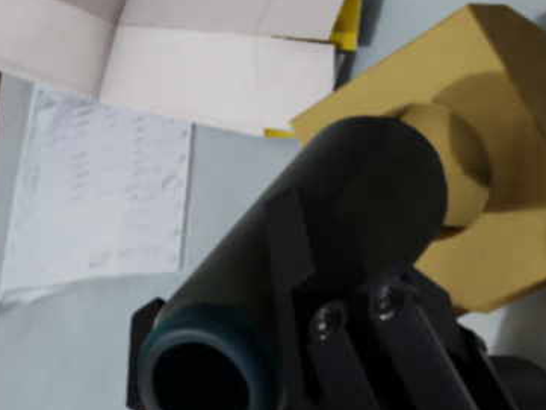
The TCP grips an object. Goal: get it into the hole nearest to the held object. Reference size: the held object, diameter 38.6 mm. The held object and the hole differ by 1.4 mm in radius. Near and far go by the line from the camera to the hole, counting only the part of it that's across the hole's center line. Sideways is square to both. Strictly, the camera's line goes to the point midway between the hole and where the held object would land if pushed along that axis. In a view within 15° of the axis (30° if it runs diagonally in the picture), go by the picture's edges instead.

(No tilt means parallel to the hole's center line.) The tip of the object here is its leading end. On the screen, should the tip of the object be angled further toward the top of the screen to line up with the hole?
No
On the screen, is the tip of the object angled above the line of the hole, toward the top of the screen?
Yes
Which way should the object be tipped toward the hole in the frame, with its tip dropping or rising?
dropping
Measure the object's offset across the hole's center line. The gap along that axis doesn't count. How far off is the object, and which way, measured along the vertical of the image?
2.1 mm toward the top
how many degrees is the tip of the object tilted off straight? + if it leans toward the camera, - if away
-6°
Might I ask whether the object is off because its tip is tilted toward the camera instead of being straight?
No
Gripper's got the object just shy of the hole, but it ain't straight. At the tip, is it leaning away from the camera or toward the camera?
Away
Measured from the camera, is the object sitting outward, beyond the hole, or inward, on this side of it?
Inward
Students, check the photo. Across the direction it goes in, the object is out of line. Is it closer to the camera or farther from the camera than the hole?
Closer
